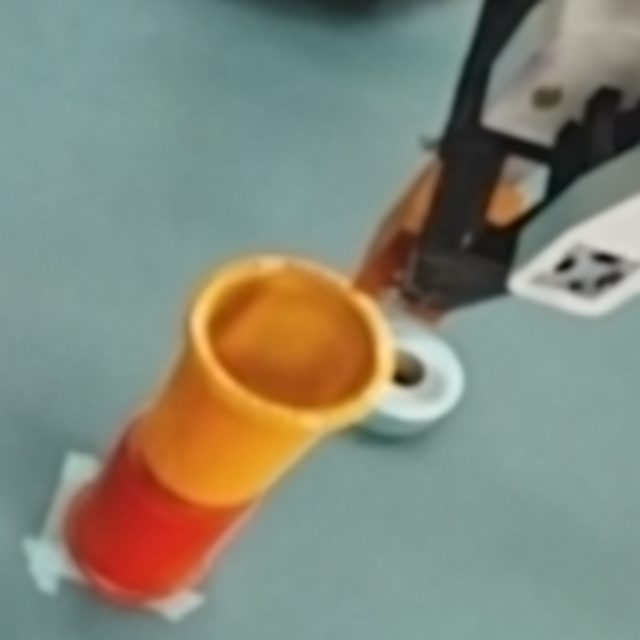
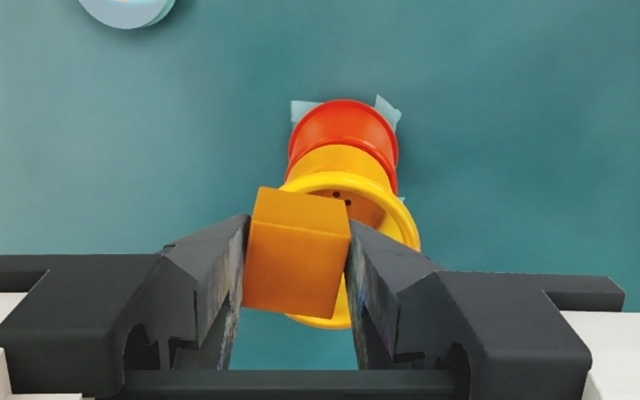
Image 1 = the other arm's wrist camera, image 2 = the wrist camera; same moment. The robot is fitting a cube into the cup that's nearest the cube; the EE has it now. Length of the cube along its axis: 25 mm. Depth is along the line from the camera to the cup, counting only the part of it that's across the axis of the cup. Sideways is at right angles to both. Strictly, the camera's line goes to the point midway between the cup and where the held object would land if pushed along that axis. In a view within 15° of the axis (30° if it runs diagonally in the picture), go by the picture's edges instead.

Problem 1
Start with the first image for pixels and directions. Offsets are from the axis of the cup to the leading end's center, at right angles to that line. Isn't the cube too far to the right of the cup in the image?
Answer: Yes

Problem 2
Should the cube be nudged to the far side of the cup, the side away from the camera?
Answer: No

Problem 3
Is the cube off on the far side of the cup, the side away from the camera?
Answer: Yes

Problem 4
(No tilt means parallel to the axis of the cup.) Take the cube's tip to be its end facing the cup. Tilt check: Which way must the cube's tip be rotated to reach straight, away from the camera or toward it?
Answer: The tip must be rotated 4° toward the camera.

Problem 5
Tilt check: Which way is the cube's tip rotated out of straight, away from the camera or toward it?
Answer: The tip is rotated 4° away from the camera.

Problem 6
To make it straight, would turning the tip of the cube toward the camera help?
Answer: Yes
